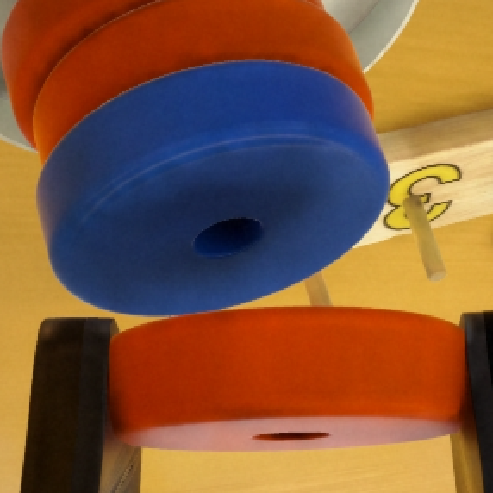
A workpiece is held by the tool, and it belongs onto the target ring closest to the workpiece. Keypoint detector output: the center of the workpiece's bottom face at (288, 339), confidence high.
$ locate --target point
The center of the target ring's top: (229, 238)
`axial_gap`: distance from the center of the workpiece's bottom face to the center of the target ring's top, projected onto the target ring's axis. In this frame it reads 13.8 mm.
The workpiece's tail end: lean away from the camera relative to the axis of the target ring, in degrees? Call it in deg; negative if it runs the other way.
12
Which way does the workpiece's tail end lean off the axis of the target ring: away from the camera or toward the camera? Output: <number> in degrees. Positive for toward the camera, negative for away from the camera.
-12
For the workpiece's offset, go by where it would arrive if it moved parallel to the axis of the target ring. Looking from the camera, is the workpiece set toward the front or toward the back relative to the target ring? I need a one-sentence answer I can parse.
It is set toward the front.
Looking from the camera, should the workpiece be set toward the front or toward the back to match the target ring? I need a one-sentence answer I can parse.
It should be set toward the back.
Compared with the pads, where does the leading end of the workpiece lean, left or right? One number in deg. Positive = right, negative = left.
0
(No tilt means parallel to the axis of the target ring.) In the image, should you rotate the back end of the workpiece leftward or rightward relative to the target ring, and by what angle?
Rightward, 16°
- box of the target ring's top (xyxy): [58, 137, 392, 322]
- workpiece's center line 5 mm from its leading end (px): (289, 388)
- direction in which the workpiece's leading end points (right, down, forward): [-0.04, -0.98, 0.18]
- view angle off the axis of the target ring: 62°
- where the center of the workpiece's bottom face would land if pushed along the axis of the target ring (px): (251, 225)
